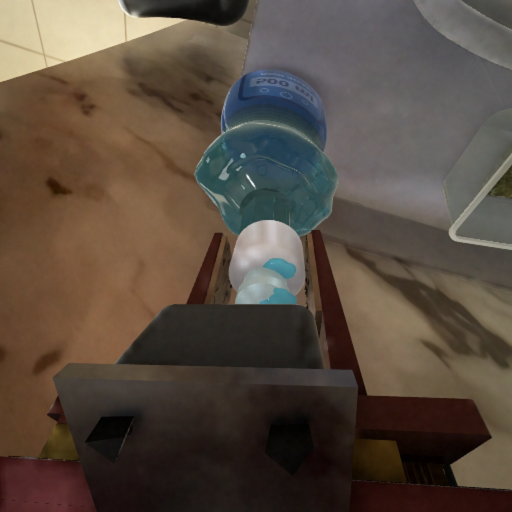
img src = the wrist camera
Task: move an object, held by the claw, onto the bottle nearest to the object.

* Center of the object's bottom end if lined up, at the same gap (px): (264, 250)
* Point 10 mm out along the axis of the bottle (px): (263, 254)
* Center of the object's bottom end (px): (268, 251)

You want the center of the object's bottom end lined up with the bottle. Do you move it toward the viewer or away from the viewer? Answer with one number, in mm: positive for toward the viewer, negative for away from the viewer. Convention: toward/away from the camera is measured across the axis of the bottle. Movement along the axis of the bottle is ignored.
-0.1

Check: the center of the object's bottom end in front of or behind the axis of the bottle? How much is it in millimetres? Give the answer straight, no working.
In front, 0.1 mm
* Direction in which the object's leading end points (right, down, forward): [0.08, -0.51, 0.86]
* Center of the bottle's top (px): (264, 240)

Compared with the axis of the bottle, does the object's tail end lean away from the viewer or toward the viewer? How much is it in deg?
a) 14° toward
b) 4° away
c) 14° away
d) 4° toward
a
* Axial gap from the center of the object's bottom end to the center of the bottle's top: 7.5 mm
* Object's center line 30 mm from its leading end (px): (265, 291)
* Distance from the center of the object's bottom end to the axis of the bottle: 2.1 mm
